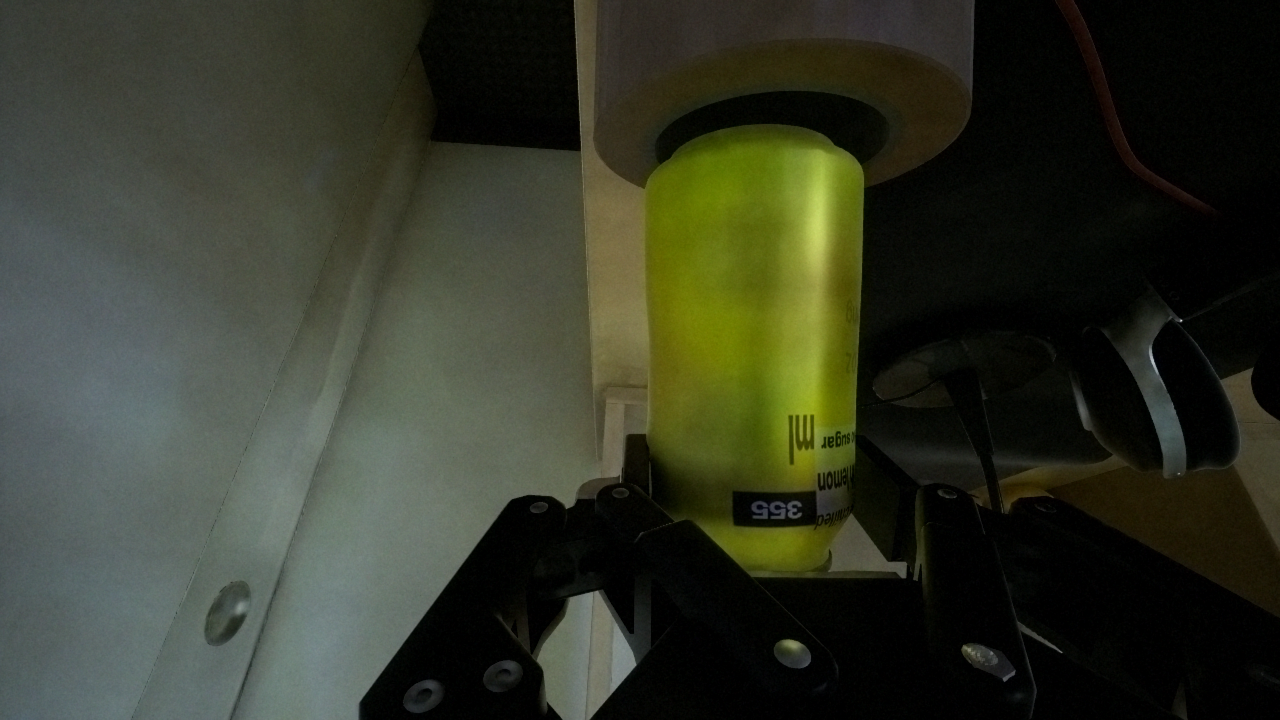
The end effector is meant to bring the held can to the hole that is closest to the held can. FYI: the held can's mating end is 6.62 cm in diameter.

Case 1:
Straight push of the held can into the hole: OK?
Not yet. Shift the held can 4.5 mm right and 5.5 mm towards the camera. Then slide it straight in.
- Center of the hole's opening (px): (765, 151)
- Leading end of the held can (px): (750, 159)
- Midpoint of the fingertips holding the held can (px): (740, 453)
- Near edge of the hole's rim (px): (769, 91)
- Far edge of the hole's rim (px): (763, 189)
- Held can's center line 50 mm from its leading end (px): (746, 319)
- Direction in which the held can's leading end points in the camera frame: [0.02, -1.00, -0.01]

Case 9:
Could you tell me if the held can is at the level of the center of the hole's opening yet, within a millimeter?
Yes
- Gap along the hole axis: 0.1 mm
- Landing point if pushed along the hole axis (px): (750, 159)
